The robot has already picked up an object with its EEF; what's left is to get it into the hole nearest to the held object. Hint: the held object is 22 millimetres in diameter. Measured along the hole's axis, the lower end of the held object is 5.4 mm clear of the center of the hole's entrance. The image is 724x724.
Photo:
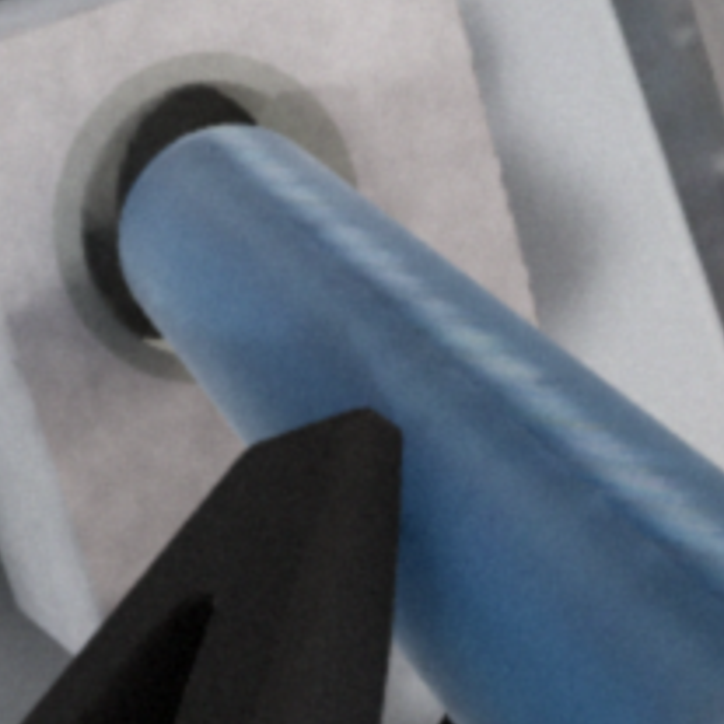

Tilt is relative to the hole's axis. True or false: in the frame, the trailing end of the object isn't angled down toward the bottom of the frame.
False

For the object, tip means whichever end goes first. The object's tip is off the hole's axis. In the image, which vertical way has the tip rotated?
Up

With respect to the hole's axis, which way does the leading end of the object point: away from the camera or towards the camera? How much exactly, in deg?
away, 6°

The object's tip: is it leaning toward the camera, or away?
away

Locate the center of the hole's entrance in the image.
(211, 220)

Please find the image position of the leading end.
(228, 235)

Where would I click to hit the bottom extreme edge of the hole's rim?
(179, 354)

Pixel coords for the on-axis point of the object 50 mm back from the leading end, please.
(400, 408)

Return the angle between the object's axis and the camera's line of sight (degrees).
21°

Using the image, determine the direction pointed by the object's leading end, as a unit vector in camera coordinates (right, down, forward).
[-0.27, -0.32, 0.91]

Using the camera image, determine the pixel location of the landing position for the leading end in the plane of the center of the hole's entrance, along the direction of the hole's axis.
(206, 229)

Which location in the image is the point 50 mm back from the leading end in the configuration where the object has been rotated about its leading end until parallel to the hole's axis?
(494, 300)
